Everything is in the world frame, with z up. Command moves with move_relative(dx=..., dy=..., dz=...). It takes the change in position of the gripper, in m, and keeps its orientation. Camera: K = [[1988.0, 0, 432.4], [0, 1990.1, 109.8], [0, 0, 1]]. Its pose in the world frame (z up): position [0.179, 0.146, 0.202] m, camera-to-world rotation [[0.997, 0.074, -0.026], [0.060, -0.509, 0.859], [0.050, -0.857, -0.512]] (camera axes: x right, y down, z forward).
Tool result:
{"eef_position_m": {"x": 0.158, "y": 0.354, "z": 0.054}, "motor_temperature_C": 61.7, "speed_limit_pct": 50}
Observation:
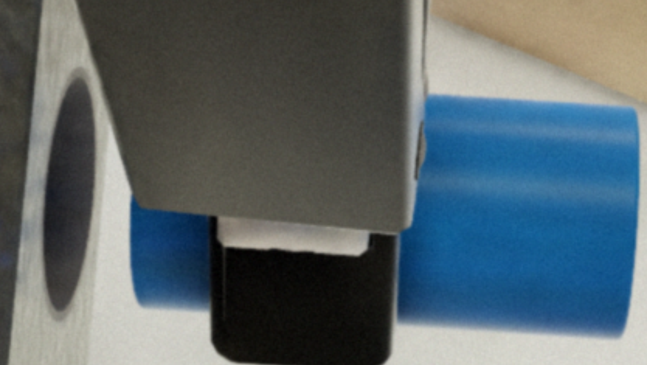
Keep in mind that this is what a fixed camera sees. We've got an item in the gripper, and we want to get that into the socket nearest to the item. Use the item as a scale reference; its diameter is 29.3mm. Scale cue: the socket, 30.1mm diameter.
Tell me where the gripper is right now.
{"x": 0.158, "y": 0.354, "z": 0.054}
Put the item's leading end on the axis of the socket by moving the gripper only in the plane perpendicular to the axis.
move_relative(dx=0.000, dy=0.004, dz=-0.004)
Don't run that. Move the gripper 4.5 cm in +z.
move_relative(dx=0.000, dy=0.000, dz=0.045)
